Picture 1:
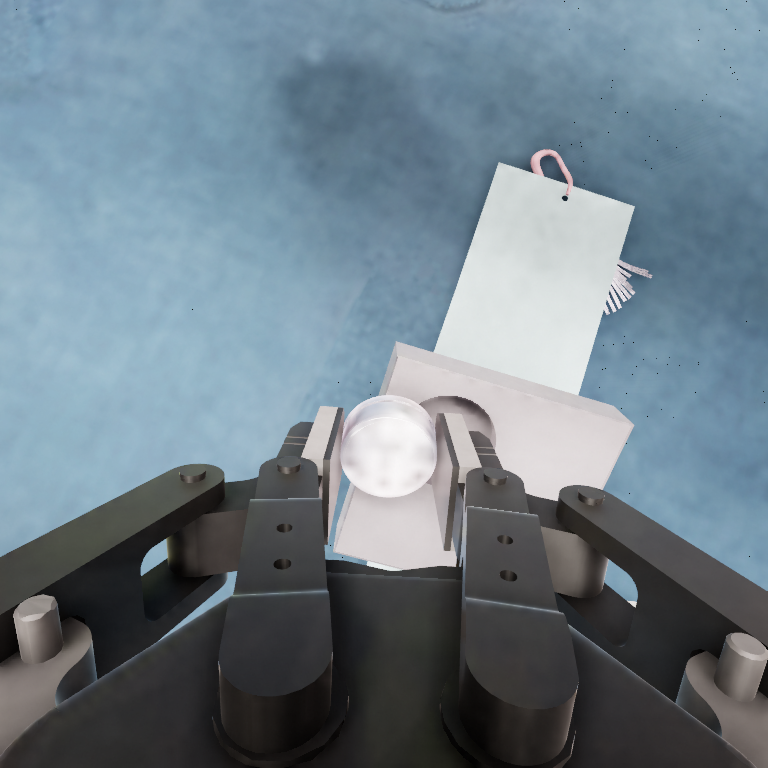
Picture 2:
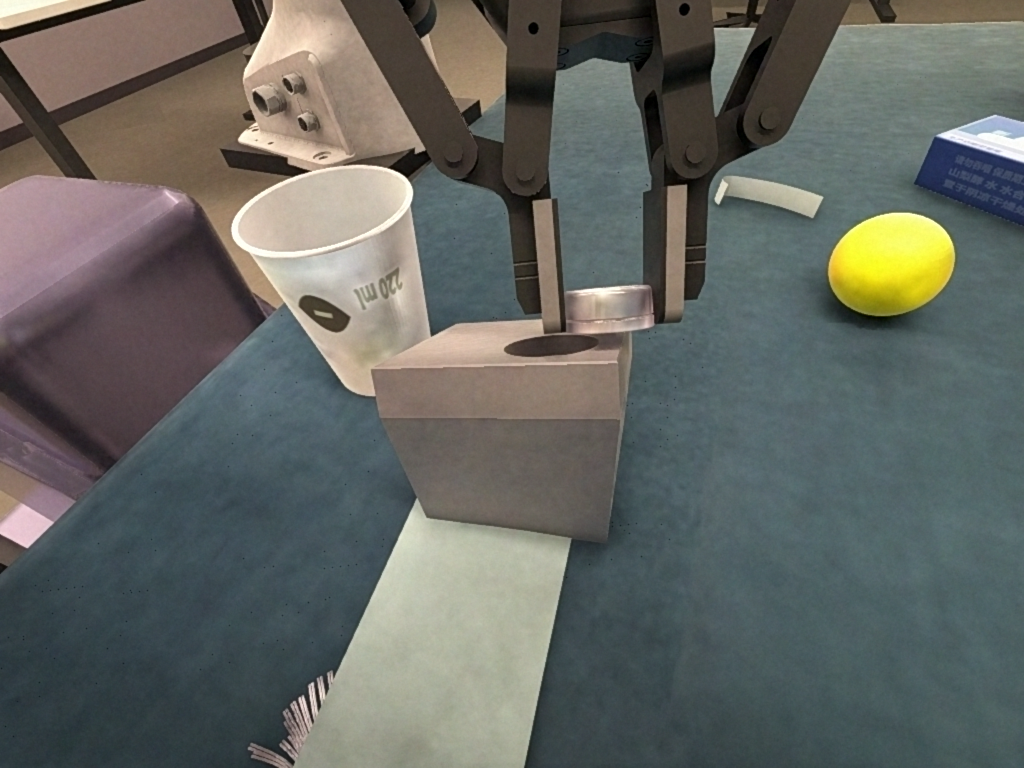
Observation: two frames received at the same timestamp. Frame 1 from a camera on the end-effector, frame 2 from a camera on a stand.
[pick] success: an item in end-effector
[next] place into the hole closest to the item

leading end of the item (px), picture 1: (388, 437)
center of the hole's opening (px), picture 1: (446, 442)
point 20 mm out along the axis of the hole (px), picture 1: (454, 473)
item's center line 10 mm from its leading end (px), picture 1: (388, 455)
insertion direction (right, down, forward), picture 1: [0.00, -0.32, 0.95]
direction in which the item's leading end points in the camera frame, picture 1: [0.02, -0.42, 0.91]
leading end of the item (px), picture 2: (607, 328)
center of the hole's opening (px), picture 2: (550, 344)
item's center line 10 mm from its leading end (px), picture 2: (605, 295)
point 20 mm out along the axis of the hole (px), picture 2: (545, 281)
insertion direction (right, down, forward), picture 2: [0.10, 0.95, 0.29]
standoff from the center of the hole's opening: 4.2 mm
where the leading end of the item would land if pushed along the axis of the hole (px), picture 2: (608, 341)
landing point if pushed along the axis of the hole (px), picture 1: (388, 431)
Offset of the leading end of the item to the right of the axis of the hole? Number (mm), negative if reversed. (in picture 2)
17.9
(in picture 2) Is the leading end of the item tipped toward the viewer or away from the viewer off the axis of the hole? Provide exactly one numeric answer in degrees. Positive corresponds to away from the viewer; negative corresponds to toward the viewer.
-6
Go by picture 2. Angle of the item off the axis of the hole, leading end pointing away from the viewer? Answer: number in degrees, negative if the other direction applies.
-6
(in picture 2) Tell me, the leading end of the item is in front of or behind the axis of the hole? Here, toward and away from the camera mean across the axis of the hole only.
in front
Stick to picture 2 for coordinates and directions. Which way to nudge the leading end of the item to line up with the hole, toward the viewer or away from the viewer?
away
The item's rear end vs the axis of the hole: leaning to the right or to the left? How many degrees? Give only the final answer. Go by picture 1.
2° left
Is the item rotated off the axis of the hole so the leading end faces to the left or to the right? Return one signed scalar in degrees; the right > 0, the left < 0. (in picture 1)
2
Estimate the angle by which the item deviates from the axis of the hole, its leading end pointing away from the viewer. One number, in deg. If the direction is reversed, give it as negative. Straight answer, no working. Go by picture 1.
-5
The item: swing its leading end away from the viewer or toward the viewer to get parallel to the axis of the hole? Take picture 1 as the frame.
away
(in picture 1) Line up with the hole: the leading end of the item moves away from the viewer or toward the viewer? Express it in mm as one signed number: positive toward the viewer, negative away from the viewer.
-6.1
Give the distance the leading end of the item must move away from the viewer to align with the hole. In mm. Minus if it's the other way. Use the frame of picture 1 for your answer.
6.1
